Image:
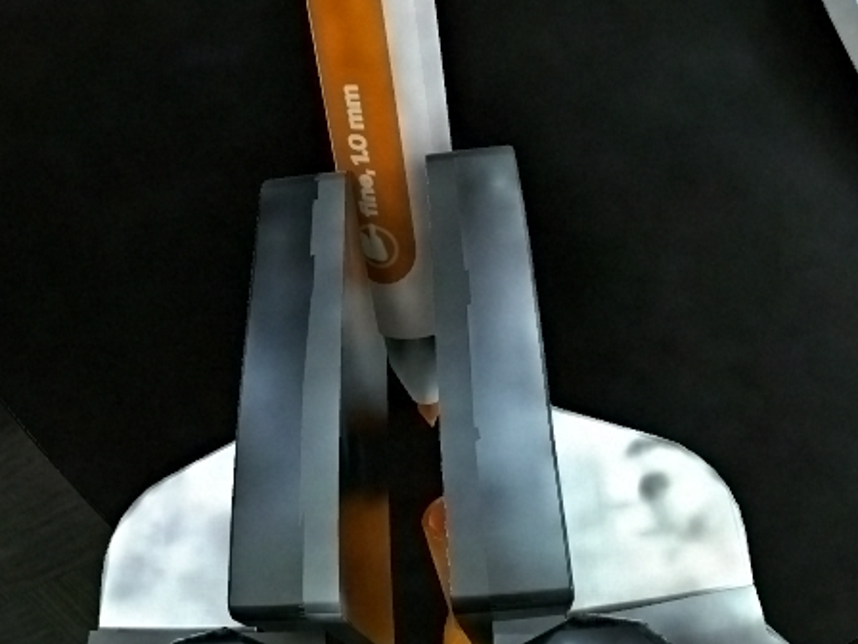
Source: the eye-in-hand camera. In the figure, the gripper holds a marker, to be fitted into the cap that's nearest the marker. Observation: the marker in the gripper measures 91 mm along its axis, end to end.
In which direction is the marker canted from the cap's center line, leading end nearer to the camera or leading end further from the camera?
further

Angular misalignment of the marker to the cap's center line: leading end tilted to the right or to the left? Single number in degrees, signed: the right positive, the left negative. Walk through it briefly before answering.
Leading end at (432, 427)
30 mm back along its center line: (396, 180)
If it were straight, that would be at (360, 169)
The difference has a component of 30.3 px to the right
At about 10.66 px/mm, that's 30.3 / 10.66 = 2.8 mm
Its rear end leans asin(2.8 / 30) = 5° that way, so its leading end points to the left
Answer: -5

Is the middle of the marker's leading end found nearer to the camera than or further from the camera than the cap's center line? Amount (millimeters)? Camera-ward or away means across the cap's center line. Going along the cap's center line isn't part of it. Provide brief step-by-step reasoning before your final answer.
Leading end at (432, 427), cap at (461, 513)
Gap along the axis ≈ 16.0 mm
Pushed straight in, it lands at (462, 534)
Its miss has a component of 21.0 px nearer to the camera
Scale that way ≈ 4.95 px/mm
Offset = 21.0 / 4.95 = 4.2 mm
Answer: 4.2 mm nearer
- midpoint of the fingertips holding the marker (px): (404, 234)
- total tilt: 12°
